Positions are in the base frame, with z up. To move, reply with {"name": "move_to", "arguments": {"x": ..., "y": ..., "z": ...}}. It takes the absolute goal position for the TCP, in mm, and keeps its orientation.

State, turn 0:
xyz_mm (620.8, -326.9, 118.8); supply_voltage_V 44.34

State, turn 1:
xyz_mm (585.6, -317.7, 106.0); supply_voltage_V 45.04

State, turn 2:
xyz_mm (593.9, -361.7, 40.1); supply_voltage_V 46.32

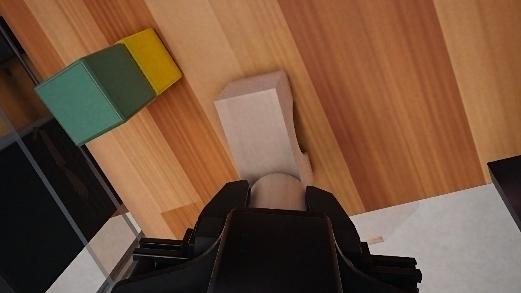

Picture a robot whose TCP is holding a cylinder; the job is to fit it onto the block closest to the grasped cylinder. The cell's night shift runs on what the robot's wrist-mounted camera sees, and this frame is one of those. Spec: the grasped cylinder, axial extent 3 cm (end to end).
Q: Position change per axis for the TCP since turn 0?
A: (-26.9, -34.8, -78.7)
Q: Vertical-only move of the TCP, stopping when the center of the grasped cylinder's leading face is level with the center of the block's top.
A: {"name": "move_to", "arguments": {"x": 593.9, "y": -361.7, "z": 36.4}}
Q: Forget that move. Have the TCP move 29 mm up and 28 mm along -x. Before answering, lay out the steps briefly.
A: Now at (593.9, -361.7, 40.1)
Move by (-28.0, 0.0, 29.0)
x: 593.9 - 28.0 = 565.9
y: -361.7 + 0.0 = -361.7
z: 40.1 + 29.0 = 69.1
Answer: {"name": "move_to", "arguments": {"x": 565.9, "y": -361.7, "z": 69.1}}
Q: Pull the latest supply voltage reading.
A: 46.32 V
